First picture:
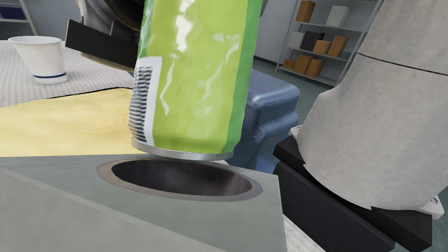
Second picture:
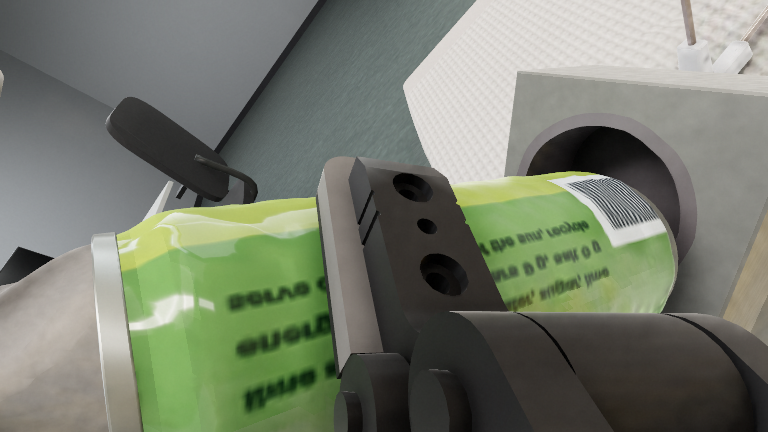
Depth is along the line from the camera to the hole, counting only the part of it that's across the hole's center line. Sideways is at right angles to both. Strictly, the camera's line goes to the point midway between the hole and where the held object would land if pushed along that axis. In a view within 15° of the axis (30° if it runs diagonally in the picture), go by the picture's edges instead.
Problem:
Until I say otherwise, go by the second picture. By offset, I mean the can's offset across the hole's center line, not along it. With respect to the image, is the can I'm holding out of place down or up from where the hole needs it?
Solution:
down

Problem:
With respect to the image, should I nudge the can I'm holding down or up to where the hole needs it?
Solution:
up

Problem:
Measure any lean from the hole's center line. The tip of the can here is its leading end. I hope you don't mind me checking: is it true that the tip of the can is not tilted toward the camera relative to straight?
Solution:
Yes

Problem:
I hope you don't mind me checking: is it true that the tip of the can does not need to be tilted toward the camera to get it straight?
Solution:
No

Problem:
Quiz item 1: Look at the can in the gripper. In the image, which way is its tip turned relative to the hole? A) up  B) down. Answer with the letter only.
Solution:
B
